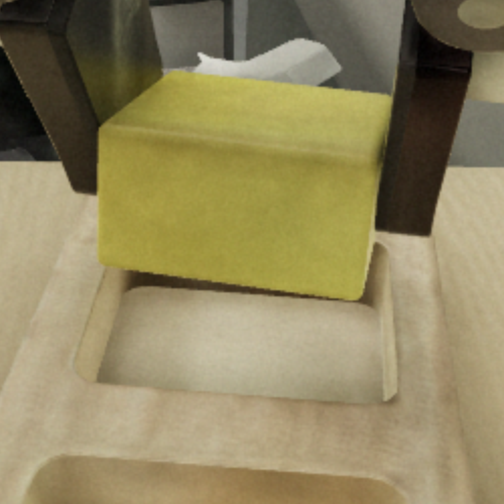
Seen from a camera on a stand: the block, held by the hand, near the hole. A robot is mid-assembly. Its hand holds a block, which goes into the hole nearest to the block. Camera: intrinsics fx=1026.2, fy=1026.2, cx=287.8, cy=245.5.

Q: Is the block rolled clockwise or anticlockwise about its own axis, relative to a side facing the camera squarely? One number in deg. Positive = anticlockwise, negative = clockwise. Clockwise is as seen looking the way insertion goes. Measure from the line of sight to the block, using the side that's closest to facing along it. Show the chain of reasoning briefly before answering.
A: Across its lower end, its midline runs from [133, 223] to [372, 255]
Square to the camera, that would run from [128, 230] to [372, 247]
So it's rolled about 9° clockwise
Final answer: -9

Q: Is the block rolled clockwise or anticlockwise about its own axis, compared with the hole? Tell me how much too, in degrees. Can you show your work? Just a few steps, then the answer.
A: Across its lower end, its midline runs from [133, 223] to [372, 255]
Matched to the hole, that would run from [129, 228] to [372, 249]
So it's rolled about 7° clockwise
Final answer: 7° clockwise

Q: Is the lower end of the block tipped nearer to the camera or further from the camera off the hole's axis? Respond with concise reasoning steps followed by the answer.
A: If it were straight, the block would be seen about 59° from end-on
It's seen about 68° from end-on
Its top leans 68 - 59 = 9° further from the camera, so its lower end points nearer to the camera
Final answer: nearer

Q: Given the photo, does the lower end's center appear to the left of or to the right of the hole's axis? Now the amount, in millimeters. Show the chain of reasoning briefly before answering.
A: Lower end at [251, 239], hole at [244, 301]
Gap along the axis ≈ 10.0 mm
Pushed straight in, it lands at [247, 303]
Its miss has a component of 3.0 px to the right
Scale that way ≈ 7.5 px/mm
Offset = 3.0 / 7.5 = 0.4 mm
Final answer: 0.4 mm right

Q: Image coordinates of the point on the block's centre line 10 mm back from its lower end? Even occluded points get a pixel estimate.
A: [256, 164]

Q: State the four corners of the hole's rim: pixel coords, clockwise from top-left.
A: [123, 218], [388, 239], [400, 406], [62, 379]

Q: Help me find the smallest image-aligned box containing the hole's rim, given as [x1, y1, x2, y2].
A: [62, 218, 400, 406]

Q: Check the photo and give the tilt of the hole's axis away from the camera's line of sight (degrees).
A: 56

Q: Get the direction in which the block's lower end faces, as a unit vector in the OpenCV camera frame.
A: [-0.08, 0.92, 0.38]

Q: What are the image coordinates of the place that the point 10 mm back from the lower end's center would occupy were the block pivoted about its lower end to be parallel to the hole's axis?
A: [254, 169]
